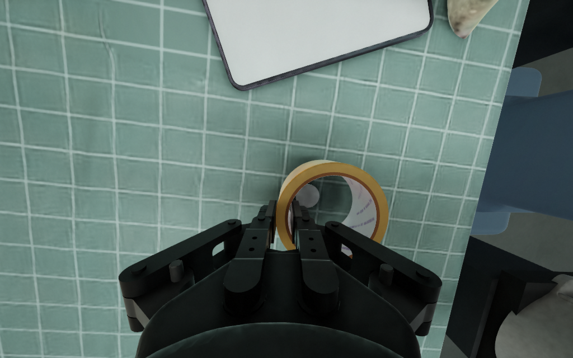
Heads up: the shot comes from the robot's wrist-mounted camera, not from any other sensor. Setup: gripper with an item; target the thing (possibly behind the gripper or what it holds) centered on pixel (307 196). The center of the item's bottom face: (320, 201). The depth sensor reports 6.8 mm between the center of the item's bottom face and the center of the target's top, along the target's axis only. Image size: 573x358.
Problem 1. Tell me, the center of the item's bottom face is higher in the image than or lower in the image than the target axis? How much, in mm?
3.6 mm lower

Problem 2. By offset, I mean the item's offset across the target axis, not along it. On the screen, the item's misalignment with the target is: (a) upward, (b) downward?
(b) downward

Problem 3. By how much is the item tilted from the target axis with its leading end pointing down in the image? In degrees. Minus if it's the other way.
0

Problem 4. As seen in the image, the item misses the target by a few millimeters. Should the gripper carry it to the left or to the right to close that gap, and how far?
To the left, 12.9 mm

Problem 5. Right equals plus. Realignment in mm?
-12.9 mm

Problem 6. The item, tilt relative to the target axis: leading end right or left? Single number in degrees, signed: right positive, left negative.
4

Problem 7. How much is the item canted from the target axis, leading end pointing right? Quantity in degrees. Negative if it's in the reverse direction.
4
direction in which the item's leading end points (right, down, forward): [0.01, -0.15, 0.99]
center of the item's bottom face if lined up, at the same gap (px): (309, 198)
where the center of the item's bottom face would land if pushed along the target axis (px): (318, 199)
